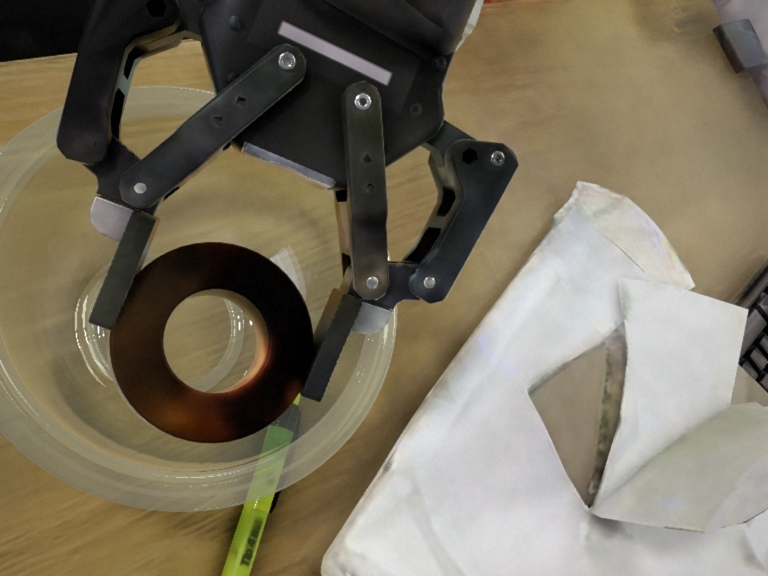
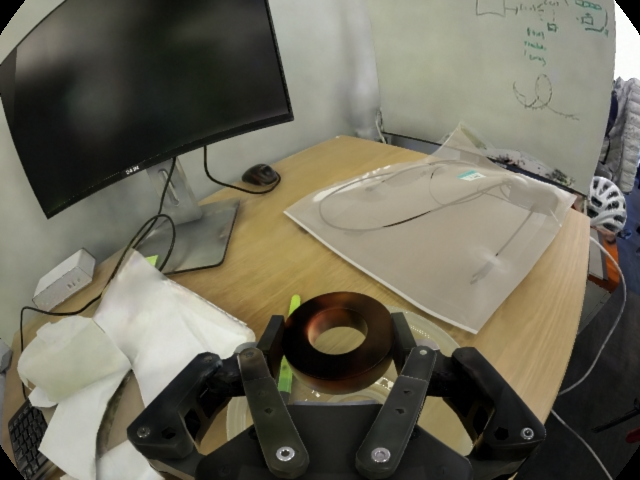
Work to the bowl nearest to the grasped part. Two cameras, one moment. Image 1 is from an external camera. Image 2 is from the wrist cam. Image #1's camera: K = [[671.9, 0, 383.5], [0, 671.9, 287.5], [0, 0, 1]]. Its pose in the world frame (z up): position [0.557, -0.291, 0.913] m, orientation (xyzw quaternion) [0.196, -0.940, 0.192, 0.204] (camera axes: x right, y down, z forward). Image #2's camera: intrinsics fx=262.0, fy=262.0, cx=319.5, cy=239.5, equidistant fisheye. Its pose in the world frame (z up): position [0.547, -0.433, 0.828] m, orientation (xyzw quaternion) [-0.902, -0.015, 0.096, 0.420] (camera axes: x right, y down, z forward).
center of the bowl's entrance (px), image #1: [202, 278]
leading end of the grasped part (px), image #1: [207, 343]
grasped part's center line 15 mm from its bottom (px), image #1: [216, 341]
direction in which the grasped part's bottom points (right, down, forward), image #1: [-0.42, 0.13, 0.90]
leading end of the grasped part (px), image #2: [340, 348]
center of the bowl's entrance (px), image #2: [355, 409]
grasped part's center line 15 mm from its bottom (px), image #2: [337, 333]
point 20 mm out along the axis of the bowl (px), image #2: [353, 402]
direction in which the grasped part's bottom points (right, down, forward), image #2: [0.15, 0.85, 0.50]
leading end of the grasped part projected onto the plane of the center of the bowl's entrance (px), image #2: [344, 365]
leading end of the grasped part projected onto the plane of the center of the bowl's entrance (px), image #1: [189, 359]
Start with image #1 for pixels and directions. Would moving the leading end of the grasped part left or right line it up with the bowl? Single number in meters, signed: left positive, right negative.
-0.0018
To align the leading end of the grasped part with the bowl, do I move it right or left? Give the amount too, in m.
right, 0.0018 m
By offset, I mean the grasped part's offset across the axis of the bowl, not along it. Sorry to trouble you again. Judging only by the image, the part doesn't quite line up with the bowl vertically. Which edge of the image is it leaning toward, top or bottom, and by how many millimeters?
Bottom, 33.7 mm
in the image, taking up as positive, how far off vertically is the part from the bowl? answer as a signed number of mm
-33.7 mm
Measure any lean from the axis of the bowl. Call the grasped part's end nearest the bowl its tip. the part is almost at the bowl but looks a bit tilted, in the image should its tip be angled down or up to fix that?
its tip should be angled down.
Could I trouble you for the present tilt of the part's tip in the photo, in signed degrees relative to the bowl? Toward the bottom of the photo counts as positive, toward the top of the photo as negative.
-9.0°
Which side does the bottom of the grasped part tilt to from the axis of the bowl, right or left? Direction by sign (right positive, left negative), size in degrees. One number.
2.4
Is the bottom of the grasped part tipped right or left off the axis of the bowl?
right
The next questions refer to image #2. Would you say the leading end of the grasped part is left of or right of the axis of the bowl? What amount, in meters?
left, 0.0009 m
